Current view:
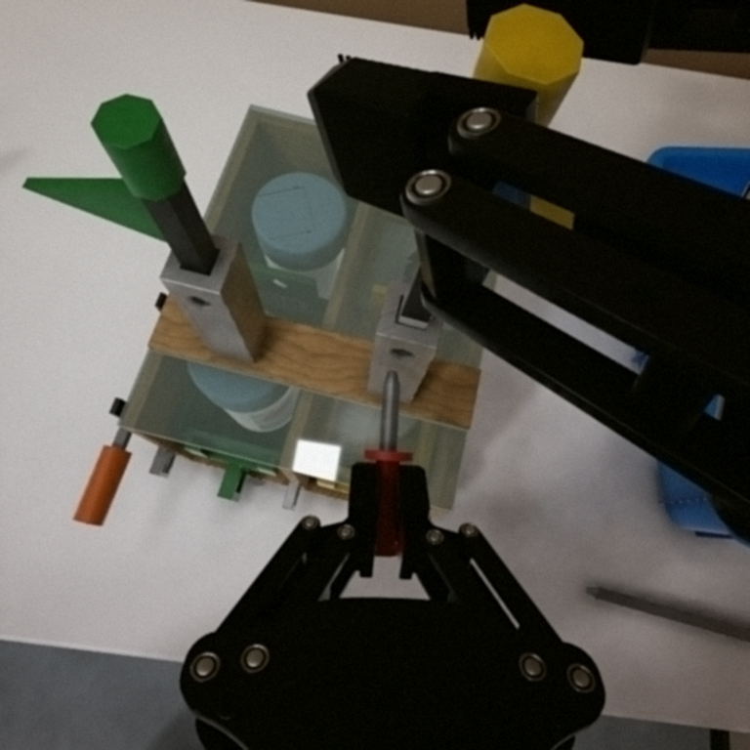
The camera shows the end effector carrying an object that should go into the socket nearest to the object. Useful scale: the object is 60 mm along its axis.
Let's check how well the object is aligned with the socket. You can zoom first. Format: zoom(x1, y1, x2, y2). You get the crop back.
zoom(320, 300, 480, 460)
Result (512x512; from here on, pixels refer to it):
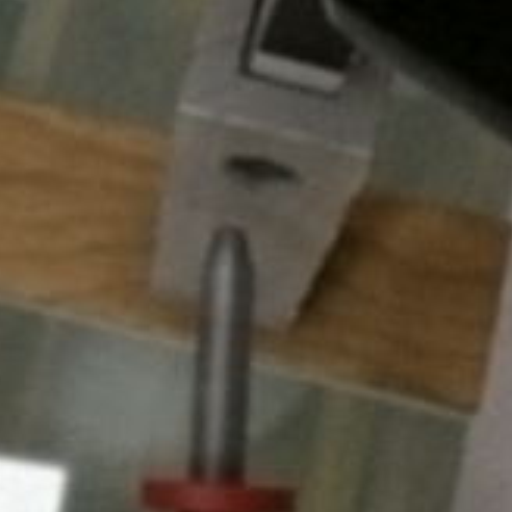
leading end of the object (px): (230, 228)
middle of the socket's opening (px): (261, 173)
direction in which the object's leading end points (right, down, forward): [0.06, -0.99, 0.14]
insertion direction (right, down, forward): [0.24, -0.92, 0.31]
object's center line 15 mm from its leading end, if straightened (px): (197, 360)
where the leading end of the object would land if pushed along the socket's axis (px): (240, 188)
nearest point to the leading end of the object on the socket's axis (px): (251, 213)
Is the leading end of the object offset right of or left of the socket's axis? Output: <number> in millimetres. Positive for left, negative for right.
1.8
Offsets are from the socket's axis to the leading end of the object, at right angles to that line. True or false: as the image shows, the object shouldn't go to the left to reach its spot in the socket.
True
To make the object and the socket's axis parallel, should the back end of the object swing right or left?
left
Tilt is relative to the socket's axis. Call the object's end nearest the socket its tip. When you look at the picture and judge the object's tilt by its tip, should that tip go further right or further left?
The tip should go further right.
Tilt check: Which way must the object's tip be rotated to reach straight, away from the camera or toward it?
The tip must be rotated 10° away from the camera.
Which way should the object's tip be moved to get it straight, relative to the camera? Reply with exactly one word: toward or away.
away
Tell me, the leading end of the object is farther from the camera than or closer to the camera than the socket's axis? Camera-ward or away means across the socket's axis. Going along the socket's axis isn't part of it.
farther
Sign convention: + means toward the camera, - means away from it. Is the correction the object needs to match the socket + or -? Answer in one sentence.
The correction is +.
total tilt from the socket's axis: 15°
